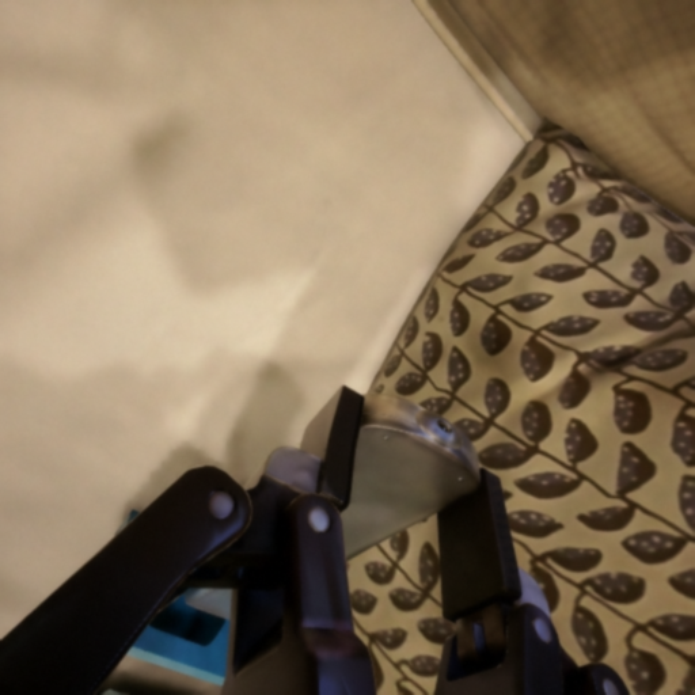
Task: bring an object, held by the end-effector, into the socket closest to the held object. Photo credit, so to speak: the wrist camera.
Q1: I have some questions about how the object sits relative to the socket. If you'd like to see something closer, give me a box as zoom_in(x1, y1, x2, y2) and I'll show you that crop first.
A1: zoom_in(60, 475, 280, 695)
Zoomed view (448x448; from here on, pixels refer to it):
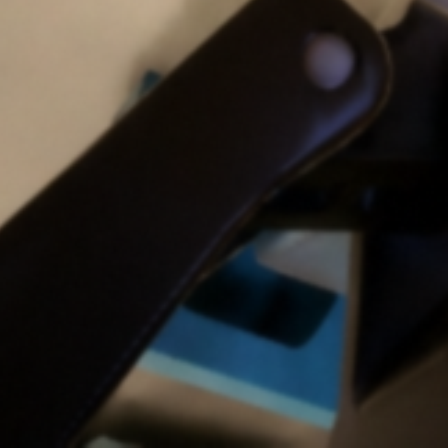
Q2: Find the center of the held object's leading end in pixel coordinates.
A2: [303, 257]
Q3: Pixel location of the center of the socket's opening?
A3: [262, 274]
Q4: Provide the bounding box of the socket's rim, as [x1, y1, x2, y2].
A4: [178, 197, 347, 347]
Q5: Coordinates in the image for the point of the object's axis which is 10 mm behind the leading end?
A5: [320, 245]
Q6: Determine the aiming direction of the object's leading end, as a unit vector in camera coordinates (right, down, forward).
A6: [-0.56, 0.60, 0.57]
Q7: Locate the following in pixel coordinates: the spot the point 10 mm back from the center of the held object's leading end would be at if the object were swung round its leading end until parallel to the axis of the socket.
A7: [325, 255]
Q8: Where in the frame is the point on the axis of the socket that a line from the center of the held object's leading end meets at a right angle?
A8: [266, 274]
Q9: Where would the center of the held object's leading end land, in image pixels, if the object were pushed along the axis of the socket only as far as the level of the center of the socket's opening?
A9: [299, 257]
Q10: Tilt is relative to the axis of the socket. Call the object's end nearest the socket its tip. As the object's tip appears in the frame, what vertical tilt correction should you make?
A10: Tip tilted up
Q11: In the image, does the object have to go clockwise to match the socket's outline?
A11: No.
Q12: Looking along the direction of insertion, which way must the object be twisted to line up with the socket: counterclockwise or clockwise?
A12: counterclockwise
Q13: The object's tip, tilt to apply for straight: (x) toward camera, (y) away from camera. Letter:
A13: x
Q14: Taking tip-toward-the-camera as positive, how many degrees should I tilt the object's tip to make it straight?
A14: 8 degrees
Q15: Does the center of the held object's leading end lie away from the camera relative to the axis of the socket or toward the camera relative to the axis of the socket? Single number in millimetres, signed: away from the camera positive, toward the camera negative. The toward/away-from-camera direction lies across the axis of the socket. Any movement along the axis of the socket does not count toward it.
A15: 9
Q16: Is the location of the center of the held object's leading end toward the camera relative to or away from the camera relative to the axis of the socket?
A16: away
